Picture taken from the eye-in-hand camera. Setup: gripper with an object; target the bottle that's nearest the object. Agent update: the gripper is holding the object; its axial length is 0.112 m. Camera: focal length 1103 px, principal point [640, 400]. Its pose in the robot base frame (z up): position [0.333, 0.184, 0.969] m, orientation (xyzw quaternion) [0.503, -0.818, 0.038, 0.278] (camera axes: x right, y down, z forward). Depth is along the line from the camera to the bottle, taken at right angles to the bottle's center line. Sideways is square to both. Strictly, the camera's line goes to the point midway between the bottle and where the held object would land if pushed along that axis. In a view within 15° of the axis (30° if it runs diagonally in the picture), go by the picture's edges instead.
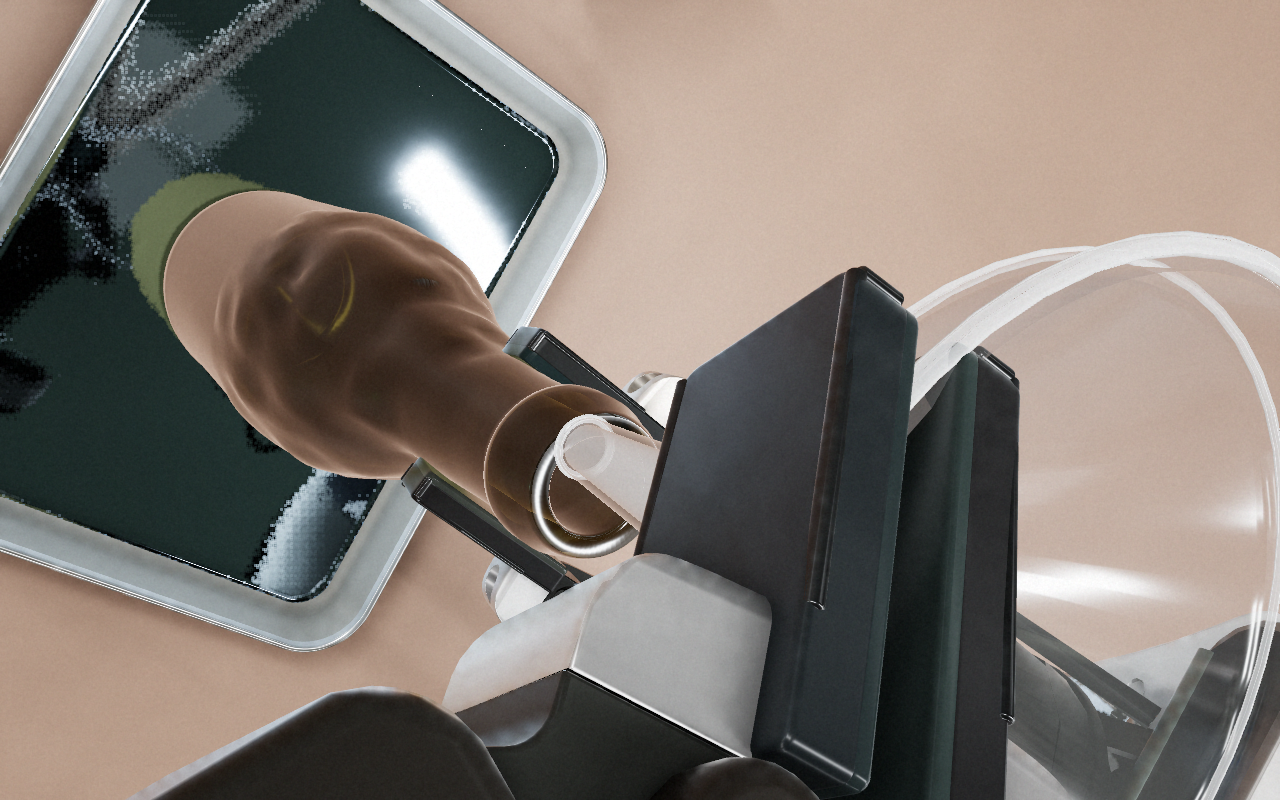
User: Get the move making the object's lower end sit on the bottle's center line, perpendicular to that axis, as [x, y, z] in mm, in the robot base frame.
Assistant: [-10.2, -0.3, 0.0]
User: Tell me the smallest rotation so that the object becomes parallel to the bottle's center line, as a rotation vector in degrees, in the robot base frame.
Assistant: [0, 1, 0]
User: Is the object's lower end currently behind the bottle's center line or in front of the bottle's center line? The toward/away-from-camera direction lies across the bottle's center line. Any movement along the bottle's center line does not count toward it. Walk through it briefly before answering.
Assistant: Leading end at [583, 446], bottle at [598, 487]
Gap along the axis ≈ 2.1 mm
Pushed straight in, it lands at [577, 443]
Its miss has a component of 40.5 px toward the viewer
Scale that way ≈ 4.6 px/mm
Offset = 40.5 / 4.6 = 8.8 mm
Answer: in front
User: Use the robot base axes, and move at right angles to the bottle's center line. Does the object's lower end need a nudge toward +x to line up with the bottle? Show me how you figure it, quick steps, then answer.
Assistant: Move toward the bottom of the picture ≈ 5.1 mm, along [-0.52, 0.85, 0.00]
Move away from the viewer ≈ 8.8 mm, along [-0.85, -0.52, 0.00]
x: 5.1 × -0.52 + 8.8 × -0.85 = -10.1 mm
Answer: no
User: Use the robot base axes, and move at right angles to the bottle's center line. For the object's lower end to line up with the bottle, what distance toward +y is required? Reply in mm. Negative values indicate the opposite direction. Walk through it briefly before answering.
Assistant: Move toward the bottom of the picture ≈ 5.1 mm, along [-0.52, 0.85, 0.00]
Move away from the viewer ≈ 8.8 mm, along [-0.85, -0.52, 0.00]
y: 5.1 × 0.85 + 8.8 × -0.52 = -0.2 mm
Answer: -0.2
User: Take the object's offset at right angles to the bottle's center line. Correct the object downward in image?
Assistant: Yes
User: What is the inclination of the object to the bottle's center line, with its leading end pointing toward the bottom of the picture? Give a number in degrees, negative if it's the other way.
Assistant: 0
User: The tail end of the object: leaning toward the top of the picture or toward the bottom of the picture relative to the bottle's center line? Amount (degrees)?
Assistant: 0°
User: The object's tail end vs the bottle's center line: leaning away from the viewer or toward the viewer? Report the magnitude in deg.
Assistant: 1° away
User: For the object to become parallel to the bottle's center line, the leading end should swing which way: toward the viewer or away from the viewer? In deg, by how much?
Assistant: 1° away
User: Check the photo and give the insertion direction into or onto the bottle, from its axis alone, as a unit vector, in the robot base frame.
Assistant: [0.00, 0.00, -1.00]
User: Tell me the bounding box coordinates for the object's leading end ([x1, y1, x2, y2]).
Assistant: [552, 413, 612, 479]
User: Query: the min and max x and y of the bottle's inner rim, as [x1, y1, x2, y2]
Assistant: [549, 435, 645, 538]
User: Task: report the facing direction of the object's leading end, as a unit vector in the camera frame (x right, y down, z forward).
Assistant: [-0.50, -0.23, 0.83]
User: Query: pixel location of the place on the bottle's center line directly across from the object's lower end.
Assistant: [604, 490]
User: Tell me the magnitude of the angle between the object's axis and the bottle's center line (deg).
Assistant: 1
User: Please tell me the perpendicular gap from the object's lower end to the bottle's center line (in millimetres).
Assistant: 10.2
